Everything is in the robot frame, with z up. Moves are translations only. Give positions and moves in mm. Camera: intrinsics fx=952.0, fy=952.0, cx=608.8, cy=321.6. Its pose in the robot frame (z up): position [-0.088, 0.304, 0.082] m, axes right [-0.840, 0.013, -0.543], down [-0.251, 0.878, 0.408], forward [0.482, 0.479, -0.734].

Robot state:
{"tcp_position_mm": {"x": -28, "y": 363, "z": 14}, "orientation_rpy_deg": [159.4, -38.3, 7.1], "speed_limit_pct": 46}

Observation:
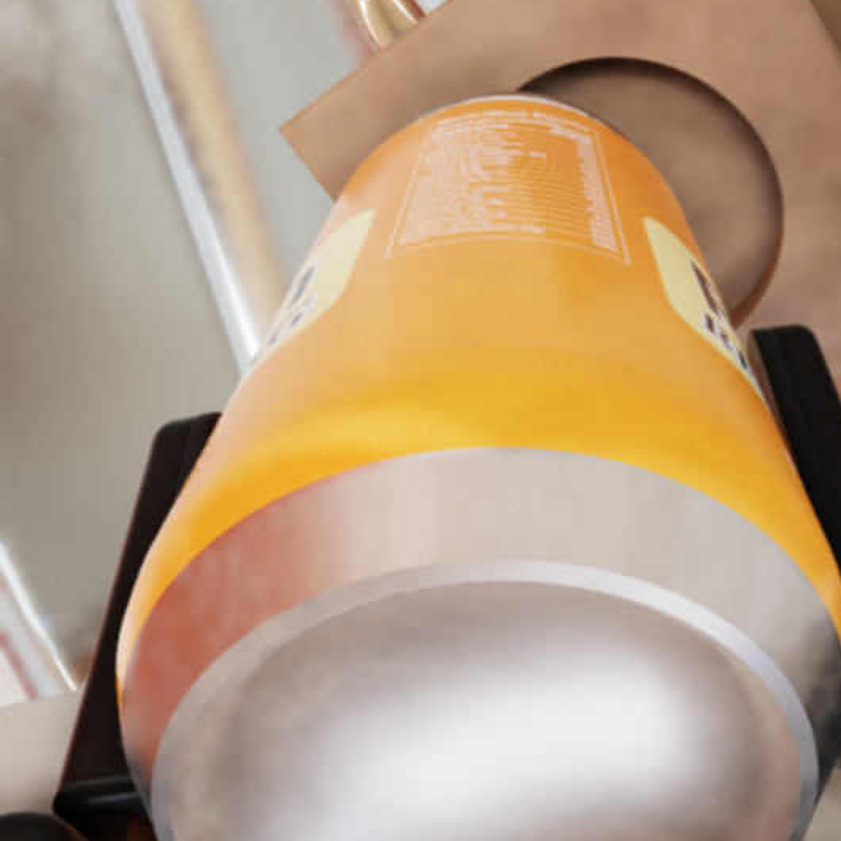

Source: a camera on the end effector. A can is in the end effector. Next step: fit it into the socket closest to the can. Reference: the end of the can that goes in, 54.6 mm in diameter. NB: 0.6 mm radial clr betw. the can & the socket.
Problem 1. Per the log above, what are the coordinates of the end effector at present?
{"x": -28, "y": 363, "z": 14}

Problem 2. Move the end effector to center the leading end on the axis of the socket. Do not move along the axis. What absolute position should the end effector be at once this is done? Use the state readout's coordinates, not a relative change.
{"x": -43, "y": 361, "z": 7}
